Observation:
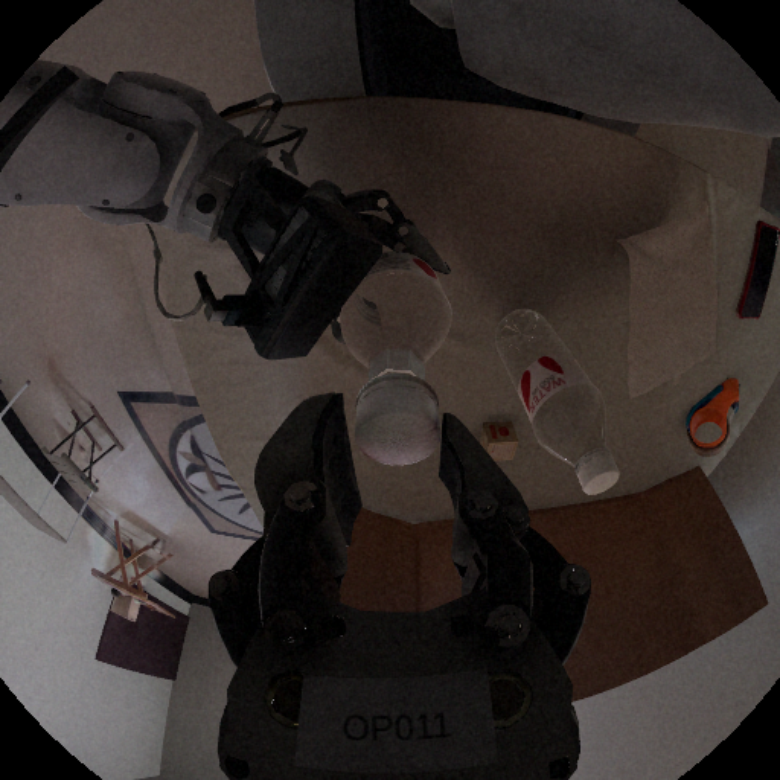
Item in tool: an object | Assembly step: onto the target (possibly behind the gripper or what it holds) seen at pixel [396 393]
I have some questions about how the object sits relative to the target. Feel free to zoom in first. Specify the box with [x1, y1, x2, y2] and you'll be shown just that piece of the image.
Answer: [310, 290, 490, 470]
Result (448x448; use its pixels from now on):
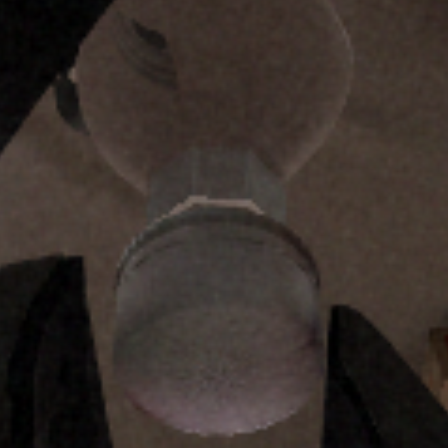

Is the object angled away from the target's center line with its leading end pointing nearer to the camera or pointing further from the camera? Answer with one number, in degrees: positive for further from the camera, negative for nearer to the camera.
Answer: -1.9

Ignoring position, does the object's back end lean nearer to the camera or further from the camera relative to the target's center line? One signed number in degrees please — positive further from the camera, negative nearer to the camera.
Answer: 1.9

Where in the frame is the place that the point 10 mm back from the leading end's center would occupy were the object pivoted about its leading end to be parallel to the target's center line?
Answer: (217, 330)

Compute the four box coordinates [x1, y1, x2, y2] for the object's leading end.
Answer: [116, 207, 319, 354]

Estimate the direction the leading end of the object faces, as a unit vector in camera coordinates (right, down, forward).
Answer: [0.01, -0.66, 0.75]

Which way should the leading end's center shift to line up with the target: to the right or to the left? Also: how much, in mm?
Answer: 0.4 mm left

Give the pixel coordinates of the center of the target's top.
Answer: (215, 256)

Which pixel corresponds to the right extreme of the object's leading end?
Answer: (318, 286)

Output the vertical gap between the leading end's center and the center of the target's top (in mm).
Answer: 13.9

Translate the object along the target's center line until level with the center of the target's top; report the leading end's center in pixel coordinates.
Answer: (217, 235)

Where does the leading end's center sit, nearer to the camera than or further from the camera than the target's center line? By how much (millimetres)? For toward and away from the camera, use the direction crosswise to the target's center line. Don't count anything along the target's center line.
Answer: 4.9 mm nearer

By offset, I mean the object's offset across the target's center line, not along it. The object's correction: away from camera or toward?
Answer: Away from the camera.

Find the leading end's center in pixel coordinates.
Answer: (217, 287)

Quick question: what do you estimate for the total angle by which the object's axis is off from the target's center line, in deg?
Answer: 2.0
